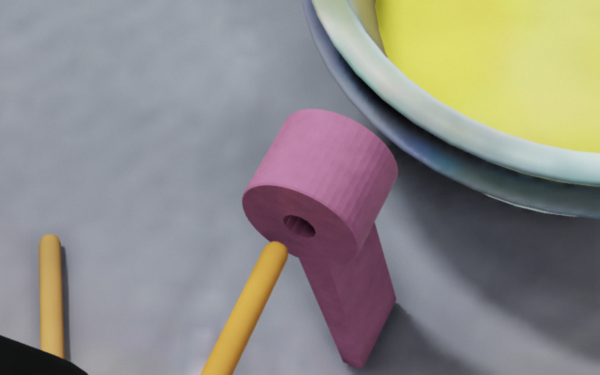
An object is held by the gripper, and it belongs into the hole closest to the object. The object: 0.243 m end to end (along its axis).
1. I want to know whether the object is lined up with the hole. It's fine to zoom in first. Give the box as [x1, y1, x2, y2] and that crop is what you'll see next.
[190, 180, 370, 360]
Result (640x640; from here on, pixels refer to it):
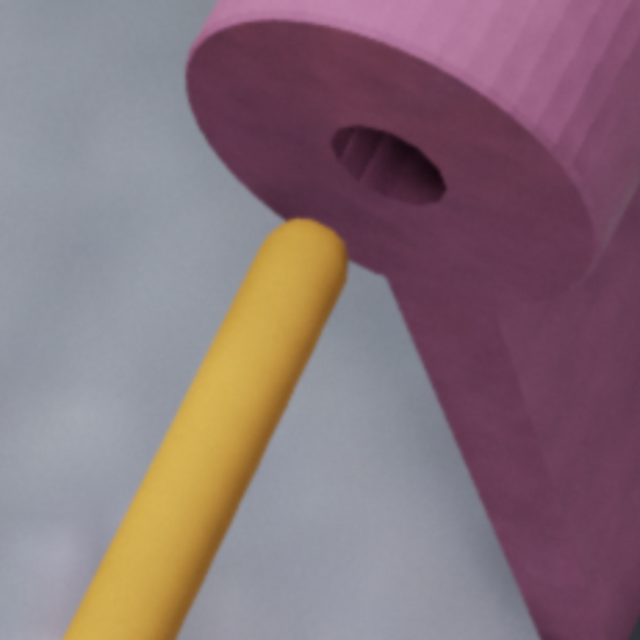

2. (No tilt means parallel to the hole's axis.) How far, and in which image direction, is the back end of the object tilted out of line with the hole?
2° to the right

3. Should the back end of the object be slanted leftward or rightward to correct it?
It should be slanted leftward.

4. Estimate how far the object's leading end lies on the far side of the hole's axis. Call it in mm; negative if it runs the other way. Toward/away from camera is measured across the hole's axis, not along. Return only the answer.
0

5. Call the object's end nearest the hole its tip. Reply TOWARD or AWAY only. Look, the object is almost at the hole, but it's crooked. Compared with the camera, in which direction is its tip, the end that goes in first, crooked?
AWAY

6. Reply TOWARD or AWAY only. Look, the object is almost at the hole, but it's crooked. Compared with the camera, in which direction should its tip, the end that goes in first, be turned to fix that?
TOWARD

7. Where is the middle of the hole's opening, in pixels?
(388, 165)

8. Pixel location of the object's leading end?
(313, 244)

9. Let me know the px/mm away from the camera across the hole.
6.6

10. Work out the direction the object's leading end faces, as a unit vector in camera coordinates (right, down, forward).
[0.35, -0.70, 0.62]

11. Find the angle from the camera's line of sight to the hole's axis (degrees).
62°

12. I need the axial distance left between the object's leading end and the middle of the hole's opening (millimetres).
8 mm

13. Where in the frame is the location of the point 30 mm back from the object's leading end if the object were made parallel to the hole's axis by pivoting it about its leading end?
(122, 592)

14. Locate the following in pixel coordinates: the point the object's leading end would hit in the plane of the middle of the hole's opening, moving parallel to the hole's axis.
(363, 151)
